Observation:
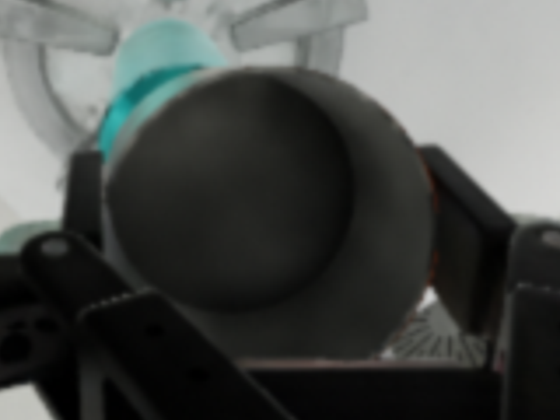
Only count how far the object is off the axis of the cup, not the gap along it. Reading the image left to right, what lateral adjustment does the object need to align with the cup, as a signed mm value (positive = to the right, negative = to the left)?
-8.2 mm
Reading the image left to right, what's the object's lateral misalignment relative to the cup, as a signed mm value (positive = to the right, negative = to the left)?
+8.2 mm
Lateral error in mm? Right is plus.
8.2 mm
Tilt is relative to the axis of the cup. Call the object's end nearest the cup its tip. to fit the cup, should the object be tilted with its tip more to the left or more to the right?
right
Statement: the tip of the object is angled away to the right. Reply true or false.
false
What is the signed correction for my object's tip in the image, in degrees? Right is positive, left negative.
5°
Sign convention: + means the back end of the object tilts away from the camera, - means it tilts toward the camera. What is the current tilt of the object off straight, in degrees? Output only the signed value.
-18
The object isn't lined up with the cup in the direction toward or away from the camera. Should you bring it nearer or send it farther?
Nearer
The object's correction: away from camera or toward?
Toward the camera.
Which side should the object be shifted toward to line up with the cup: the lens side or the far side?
the lens side
